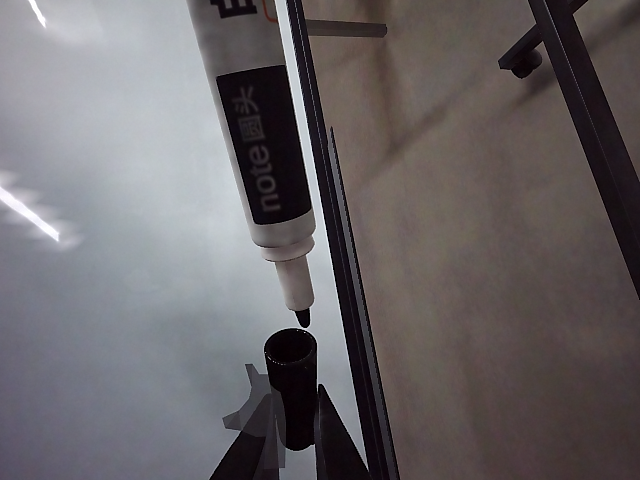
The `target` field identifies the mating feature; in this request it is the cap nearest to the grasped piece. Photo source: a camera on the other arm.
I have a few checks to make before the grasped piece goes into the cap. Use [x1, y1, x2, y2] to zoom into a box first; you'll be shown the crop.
[240, 200, 420, 380]
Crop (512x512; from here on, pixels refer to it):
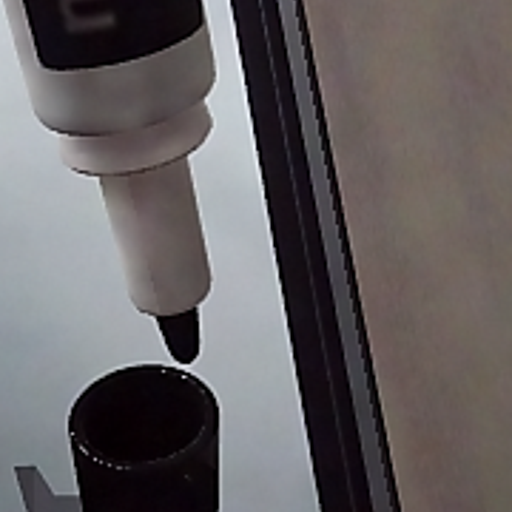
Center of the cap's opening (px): (143, 413)

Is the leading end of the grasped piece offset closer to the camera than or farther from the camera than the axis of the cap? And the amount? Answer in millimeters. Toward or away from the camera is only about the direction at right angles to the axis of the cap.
Closer, 1.6 mm

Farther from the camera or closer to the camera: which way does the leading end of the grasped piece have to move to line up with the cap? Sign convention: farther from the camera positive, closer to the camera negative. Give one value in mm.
1.6
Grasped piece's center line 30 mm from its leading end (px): (117, 55)
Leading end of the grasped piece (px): (187, 361)

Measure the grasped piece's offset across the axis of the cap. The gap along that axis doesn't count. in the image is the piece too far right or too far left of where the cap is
too far right

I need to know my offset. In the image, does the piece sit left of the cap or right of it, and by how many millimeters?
Right of it, 4.3 mm
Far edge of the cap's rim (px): (142, 371)

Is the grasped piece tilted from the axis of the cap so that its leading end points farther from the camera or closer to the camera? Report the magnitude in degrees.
Closer, 4°

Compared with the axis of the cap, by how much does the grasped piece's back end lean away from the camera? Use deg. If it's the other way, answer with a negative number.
4

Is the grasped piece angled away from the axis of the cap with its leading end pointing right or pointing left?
Right

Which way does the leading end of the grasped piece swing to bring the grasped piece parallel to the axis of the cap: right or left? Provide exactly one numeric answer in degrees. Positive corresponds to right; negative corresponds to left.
-8
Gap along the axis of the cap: 7.2 mm
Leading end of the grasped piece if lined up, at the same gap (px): (139, 353)
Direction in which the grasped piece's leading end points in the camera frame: [0.17, 0.90, 0.40]
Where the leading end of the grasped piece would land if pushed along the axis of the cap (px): (190, 421)
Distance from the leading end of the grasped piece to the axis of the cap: 4.6 mm
